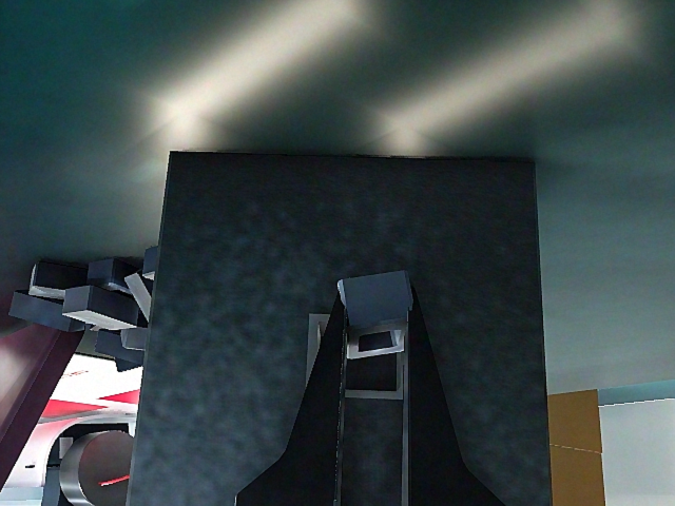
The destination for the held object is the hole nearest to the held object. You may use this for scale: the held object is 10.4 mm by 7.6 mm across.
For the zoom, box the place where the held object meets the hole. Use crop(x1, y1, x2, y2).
crop(260, 260, 470, 470)
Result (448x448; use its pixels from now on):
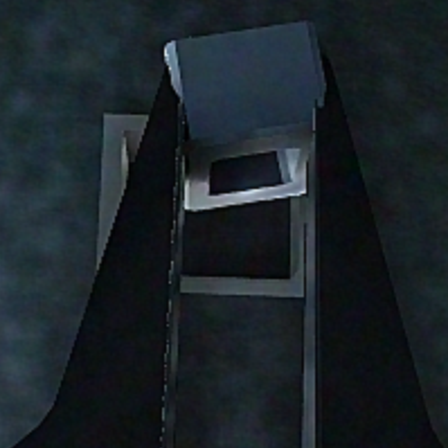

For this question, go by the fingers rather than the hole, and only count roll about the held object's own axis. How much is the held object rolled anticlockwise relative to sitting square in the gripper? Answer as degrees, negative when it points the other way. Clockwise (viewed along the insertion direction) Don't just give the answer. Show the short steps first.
Across its leading end, its midline runs from (173, 167) to (303, 147)
Square in the fingers, that would run from (173, 154) to (304, 160)
So it's rolled about 11° anticlockwise
So: 11

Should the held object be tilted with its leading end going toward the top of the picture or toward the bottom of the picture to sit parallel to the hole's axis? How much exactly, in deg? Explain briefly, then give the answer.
Leading end at (238, 157)
10 mm back along its center line: (244, 122)
If it were straight, that would be at (243, 124)
The difference has a component of 2.6 px toward the top of the picture
At about 13.21 px/mm, that's 2.6 / 13.21 = 0.2 mm
Its rear end leans asin(0.2 / 10) = 1° that way, so its leading end points toward the bottom of the picture
So: up, 1°

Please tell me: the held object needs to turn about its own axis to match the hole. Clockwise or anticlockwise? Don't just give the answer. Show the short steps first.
Across its leading end, its midline runs from (173, 167) to (303, 147)
Matched to the hole, that would run from (173, 155) to (304, 159)
So it's rolled about 11° anticlockwise
So: clockwise

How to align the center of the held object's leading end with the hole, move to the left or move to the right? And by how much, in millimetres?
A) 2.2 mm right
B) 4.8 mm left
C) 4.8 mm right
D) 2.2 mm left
D

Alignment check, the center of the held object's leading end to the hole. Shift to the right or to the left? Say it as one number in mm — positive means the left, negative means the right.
2.2

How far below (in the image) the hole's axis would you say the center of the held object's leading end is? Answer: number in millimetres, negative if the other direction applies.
-1.7

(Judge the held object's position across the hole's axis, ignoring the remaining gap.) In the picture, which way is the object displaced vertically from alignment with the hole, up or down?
Up

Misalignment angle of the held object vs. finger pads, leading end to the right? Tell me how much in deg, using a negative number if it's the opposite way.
-1

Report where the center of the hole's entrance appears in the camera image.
(209, 203)

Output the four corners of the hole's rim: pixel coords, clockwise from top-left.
(123, 130), (300, 136), (298, 280), (116, 273)

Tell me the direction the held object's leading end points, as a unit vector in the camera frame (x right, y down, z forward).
[0.00, 0.36, 0.93]

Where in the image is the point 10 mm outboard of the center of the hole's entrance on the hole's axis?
(211, 176)

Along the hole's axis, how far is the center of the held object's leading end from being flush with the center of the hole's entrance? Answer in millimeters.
Hard to tell when looking along the axis: about 0 to 12 mm. A side view would settle it.

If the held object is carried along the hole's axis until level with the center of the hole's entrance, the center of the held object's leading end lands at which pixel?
(235, 183)

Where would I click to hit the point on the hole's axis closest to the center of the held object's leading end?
(211, 178)
